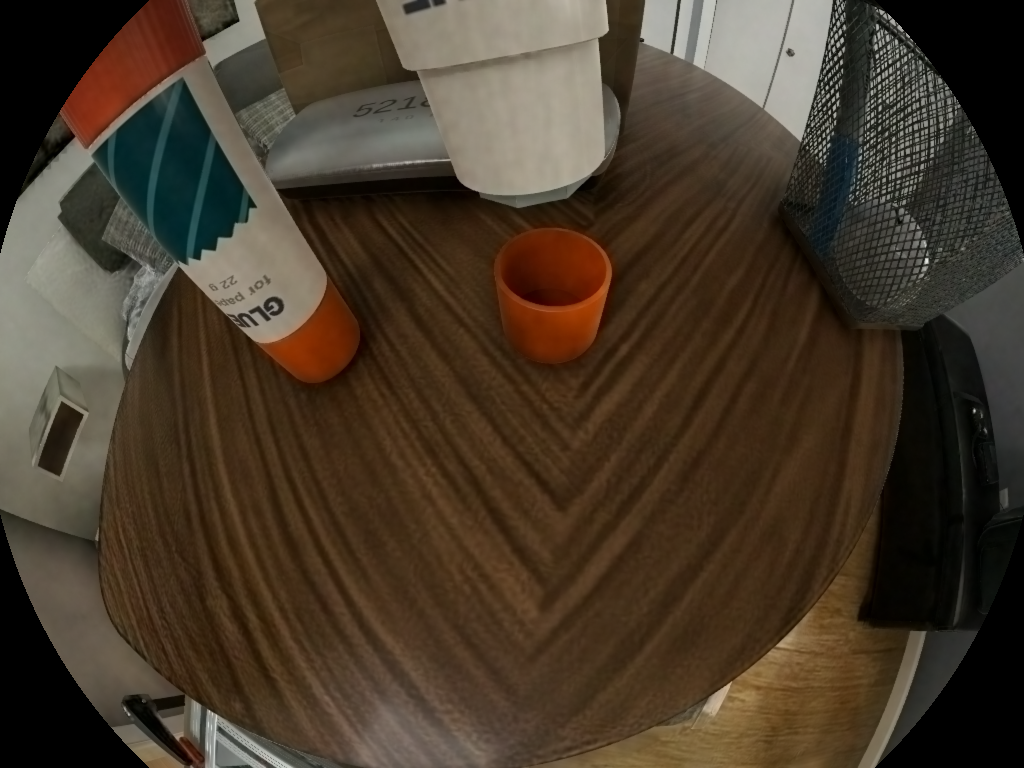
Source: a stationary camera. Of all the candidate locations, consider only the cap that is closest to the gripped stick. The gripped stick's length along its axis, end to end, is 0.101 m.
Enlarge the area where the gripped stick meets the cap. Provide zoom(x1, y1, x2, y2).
zoom(330, 0, 780, 450)
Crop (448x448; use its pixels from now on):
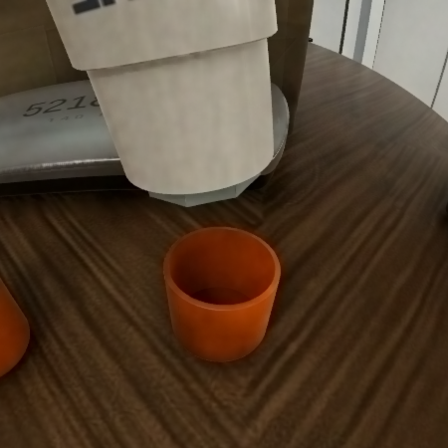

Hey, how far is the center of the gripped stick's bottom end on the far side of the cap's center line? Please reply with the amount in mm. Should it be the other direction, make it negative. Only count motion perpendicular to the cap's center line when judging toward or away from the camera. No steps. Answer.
-4.9

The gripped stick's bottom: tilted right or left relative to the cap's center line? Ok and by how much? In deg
Right, 7.6°

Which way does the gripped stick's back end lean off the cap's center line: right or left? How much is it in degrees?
Left, 7.6°

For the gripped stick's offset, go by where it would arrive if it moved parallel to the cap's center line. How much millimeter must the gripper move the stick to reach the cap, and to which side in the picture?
4.0 mm to the right
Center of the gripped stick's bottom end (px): (201, 172)
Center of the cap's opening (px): (222, 263)
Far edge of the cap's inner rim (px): (221, 228)
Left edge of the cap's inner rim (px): (168, 262)
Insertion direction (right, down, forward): [0.06, 0.43, 0.90]
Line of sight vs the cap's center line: 44.3°
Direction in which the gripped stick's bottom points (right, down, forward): [0.19, 0.42, 0.89]
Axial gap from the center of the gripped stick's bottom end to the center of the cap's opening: 26.7 mm
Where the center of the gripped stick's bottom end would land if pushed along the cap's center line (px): (203, 278)
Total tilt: 7.7°
